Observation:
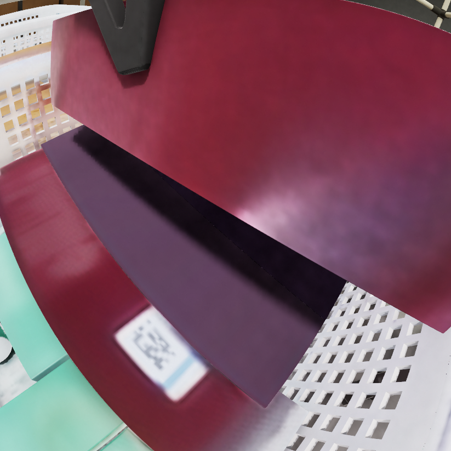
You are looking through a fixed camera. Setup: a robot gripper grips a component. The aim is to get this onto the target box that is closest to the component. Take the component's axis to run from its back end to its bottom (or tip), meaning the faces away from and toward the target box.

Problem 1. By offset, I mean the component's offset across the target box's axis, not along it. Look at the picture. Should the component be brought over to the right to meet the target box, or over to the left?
left
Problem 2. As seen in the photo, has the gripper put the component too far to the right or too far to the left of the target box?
It has put it too far to the right.
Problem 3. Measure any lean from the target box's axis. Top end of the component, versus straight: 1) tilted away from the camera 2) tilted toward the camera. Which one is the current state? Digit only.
1
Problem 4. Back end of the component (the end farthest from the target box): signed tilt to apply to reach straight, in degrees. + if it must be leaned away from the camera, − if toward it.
-12°
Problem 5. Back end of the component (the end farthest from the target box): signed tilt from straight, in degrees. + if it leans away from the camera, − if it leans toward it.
12°
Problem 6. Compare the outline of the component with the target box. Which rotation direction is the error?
Counterclockwise
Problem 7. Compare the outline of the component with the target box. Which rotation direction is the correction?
Clockwise
